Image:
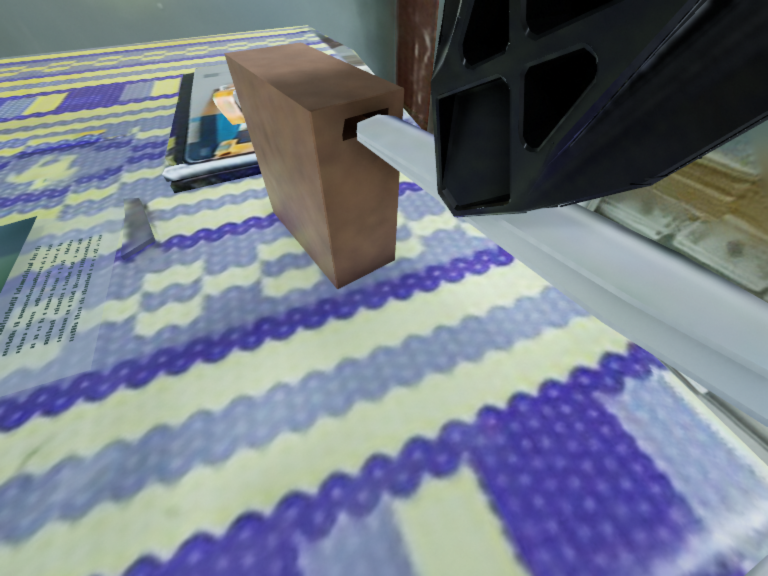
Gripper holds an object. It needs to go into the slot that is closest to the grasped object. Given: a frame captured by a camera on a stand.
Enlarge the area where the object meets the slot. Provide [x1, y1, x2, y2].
[330, 70, 450, 190]
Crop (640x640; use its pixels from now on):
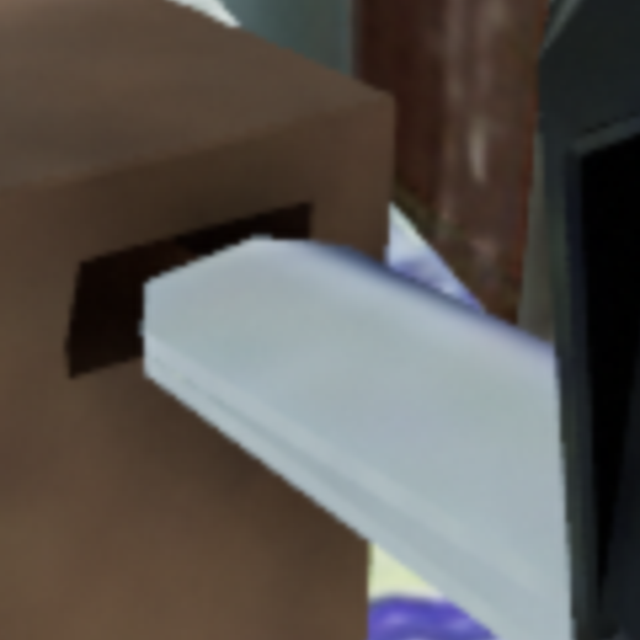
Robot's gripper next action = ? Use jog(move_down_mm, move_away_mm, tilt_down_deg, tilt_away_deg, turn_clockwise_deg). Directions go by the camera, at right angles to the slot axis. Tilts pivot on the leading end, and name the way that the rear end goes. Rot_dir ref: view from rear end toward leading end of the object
jog(0.5, -0.1, 0, 0, 6)
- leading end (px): (201, 281)
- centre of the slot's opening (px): (191, 288)
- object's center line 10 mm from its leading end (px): (336, 362)
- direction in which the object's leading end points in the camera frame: [-0.59, -0.62, 0.52]
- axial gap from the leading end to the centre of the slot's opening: 0.2 mm
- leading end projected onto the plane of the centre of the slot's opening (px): (198, 279)
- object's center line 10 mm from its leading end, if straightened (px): (337, 361)
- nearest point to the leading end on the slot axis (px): (194, 290)
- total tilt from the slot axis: 0°
